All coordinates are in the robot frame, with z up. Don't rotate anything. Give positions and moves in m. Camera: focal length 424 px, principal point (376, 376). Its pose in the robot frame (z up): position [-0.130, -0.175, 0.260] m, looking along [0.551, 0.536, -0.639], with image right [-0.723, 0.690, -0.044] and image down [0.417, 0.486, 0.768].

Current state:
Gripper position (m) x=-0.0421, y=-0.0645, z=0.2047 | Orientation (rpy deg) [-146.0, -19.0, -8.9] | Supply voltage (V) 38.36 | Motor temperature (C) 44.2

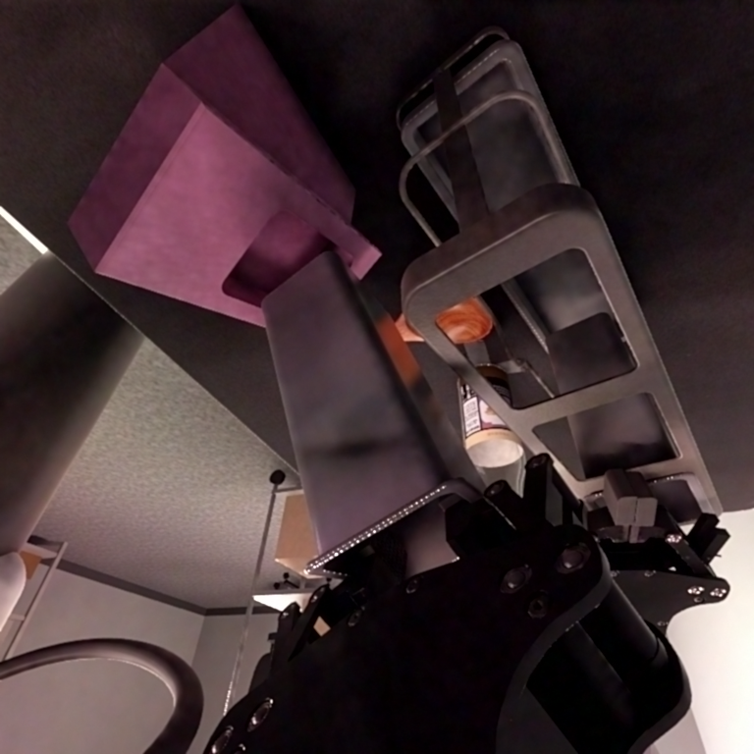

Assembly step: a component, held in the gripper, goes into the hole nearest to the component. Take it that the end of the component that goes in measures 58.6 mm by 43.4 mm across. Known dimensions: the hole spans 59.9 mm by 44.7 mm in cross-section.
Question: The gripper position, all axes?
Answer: x=-0.0421, y=-0.0645, z=0.2047
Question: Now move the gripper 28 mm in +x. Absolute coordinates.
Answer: x=-0.0141, y=-0.0645, z=0.2047
